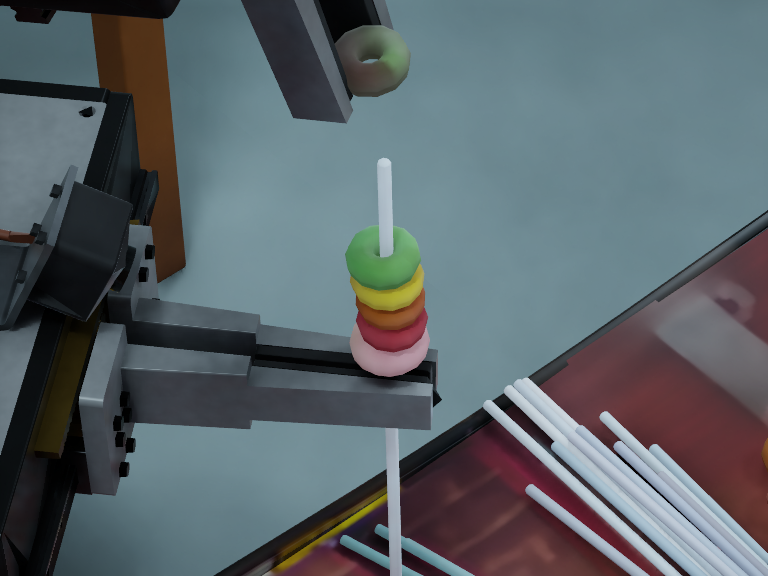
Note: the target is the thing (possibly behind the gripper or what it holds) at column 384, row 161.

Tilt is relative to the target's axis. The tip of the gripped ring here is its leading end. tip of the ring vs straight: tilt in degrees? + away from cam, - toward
+4°

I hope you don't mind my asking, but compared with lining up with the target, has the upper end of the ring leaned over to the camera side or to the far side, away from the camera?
Camera side

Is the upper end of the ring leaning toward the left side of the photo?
Yes

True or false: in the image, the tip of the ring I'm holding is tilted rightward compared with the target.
True

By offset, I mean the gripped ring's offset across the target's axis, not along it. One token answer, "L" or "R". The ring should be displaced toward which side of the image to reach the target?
R

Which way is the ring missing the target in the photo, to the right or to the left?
It's missing it to the left.

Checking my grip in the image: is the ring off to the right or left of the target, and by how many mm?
Left, 2.4 mm

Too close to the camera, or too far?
Too close.

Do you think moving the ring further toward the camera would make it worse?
Yes

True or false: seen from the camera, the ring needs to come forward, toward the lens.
False
